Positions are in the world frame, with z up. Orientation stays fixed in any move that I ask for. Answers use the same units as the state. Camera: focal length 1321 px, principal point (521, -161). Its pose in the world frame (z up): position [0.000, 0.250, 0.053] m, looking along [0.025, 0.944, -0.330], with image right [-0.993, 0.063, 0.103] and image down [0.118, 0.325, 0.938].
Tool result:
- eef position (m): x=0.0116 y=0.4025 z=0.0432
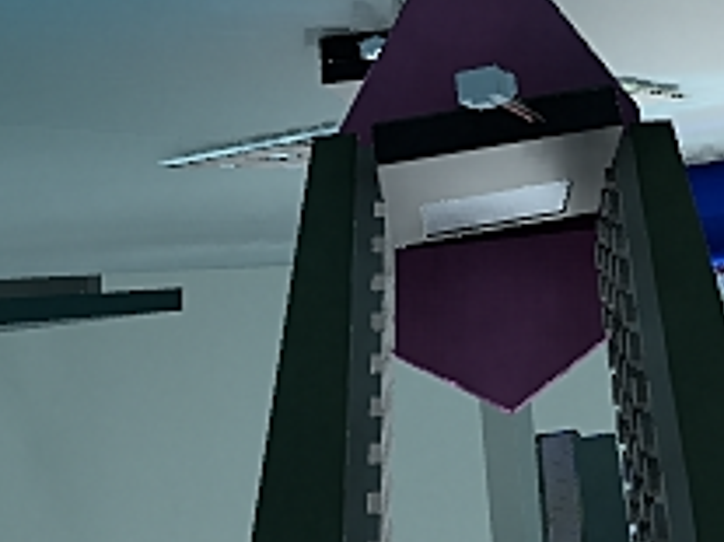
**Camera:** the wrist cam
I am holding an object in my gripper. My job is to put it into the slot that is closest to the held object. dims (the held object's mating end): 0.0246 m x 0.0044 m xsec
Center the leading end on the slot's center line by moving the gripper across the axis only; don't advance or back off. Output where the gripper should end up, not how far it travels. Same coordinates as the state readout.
x=0.0119 y=0.4025 z=0.0435
